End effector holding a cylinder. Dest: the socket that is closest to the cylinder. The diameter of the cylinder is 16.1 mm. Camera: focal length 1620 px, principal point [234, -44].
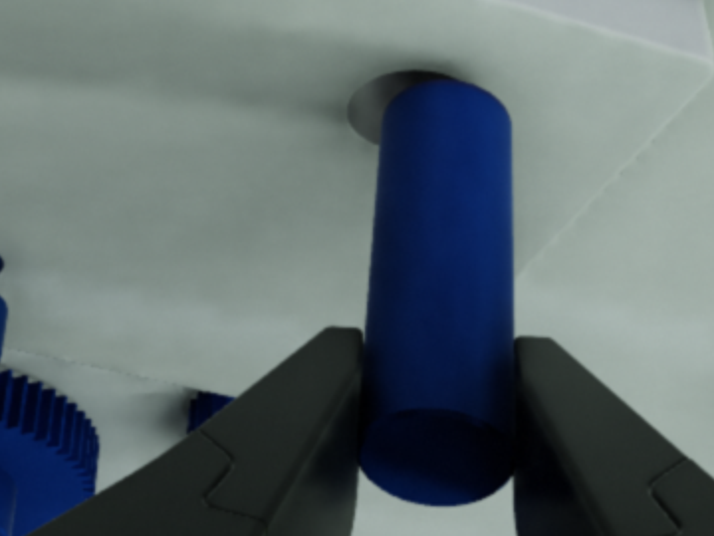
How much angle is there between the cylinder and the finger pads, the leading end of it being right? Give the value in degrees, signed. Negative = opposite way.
1
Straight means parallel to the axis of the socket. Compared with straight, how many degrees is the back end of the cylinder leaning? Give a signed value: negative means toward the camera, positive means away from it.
-10°
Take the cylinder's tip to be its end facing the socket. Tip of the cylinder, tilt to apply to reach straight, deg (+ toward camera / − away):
10°
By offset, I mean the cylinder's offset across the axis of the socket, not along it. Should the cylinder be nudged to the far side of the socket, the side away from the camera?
Yes
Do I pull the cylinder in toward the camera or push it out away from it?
Push it out away from the camera, 3.2 mm.
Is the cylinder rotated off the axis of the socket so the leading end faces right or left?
right
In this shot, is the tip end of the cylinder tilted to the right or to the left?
It's tilted to the right.
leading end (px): [446, 125]
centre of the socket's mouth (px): [413, 112]
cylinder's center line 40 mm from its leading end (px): [437, 387]
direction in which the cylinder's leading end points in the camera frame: [0.13, -0.61, 0.78]
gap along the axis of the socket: 4.6 mm
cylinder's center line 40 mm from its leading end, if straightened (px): [465, 423]
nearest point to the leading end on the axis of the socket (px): [414, 141]
